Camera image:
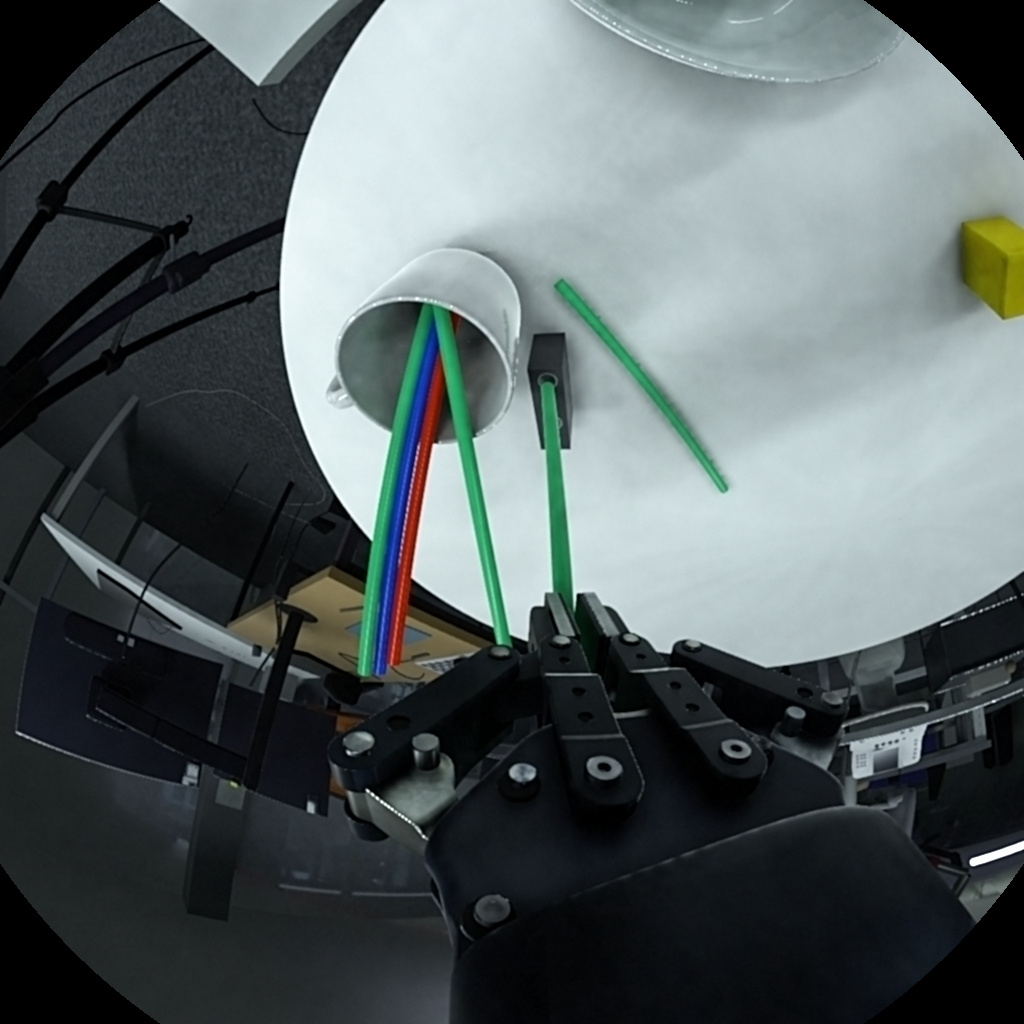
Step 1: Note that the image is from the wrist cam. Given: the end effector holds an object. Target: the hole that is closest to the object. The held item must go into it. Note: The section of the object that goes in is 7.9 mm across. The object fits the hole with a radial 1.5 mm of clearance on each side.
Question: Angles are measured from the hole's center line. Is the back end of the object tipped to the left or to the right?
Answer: right
